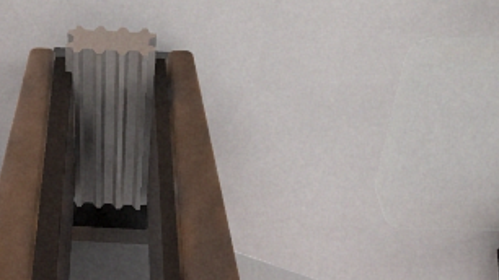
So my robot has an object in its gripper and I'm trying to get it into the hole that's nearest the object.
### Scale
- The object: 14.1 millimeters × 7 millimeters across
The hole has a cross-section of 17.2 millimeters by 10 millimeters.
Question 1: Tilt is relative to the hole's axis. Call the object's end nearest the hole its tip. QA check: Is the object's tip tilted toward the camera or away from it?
The tip is tilted 4° away from the camera.

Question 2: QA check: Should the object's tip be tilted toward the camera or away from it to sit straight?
The tip should be tilted 4° toward the camera.

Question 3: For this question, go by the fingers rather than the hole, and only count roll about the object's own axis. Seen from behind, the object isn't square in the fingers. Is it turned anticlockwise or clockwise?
clockwise

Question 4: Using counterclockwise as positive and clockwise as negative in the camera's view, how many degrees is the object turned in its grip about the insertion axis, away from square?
-3°

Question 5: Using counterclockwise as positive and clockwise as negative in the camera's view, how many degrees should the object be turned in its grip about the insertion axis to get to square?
+3°

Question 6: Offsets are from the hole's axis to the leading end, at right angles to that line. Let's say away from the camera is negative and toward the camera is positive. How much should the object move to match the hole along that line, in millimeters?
-3 mm

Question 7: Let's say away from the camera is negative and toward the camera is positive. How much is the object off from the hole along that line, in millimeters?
+3 mm

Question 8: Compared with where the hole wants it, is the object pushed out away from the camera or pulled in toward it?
Pulled in
